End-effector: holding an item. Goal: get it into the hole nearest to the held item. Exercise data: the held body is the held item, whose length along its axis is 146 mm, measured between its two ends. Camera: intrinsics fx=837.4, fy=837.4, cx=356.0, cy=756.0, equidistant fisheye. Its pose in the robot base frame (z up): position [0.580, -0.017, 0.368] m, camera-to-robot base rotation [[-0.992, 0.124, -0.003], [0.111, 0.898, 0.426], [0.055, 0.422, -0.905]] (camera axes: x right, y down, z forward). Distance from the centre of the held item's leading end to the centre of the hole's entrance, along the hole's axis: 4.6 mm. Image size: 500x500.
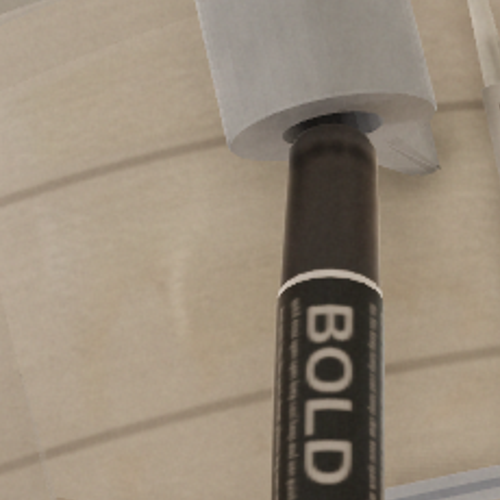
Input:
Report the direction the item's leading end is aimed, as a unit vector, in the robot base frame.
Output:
[-0.12, -0.89, -0.44]
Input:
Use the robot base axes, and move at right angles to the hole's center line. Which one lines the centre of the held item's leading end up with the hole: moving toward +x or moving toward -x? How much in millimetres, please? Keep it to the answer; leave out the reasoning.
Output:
0.8 mm -x
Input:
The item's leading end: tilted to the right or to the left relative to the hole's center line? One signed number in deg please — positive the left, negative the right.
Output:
-9
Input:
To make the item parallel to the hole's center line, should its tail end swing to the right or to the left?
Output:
Right
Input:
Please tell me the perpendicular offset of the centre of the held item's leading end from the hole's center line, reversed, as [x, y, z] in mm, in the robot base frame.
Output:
[-0.8, -0.1, -5.6]
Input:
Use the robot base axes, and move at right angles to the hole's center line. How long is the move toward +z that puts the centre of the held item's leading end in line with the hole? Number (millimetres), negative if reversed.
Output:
-5.6
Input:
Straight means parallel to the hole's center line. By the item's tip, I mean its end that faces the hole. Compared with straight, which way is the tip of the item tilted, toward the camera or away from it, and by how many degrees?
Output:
Away from the camera, 27°
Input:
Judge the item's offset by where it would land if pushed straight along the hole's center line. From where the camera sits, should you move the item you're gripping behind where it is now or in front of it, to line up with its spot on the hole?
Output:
Behind
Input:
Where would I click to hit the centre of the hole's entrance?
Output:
(333, 129)
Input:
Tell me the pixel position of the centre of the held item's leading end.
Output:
(334, 144)
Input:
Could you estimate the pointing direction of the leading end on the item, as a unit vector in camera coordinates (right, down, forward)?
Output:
[0.00, -1.00, 0.02]
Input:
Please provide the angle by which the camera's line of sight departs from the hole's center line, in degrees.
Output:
73
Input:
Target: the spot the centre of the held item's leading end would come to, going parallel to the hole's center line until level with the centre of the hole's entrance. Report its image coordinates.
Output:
(329, 120)
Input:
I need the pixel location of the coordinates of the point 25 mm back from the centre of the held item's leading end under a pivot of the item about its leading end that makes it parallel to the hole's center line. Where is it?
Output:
(365, 280)
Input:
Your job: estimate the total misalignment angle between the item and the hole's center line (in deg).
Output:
29
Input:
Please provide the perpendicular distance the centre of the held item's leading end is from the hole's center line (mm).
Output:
5.7
